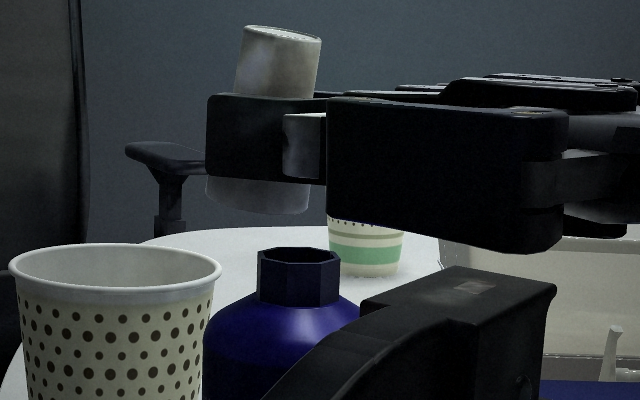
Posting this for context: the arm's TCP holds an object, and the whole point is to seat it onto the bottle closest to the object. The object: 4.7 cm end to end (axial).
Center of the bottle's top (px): (298, 255)
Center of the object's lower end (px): (256, 200)
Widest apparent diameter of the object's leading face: 103 px
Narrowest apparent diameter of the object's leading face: 25 px
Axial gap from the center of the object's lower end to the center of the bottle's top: 13 mm
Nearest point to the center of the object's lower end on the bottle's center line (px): (300, 206)
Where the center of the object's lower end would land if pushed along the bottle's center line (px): (254, 247)
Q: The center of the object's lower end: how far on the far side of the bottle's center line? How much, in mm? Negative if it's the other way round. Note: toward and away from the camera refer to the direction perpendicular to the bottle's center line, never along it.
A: 7
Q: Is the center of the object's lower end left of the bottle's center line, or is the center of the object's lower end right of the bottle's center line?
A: Left
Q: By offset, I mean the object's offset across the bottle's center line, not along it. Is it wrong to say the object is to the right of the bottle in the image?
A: Yes
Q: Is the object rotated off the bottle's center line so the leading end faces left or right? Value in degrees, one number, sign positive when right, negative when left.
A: -7
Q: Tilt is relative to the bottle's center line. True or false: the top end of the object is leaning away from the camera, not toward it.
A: False
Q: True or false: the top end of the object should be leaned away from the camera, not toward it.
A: True
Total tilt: 8°
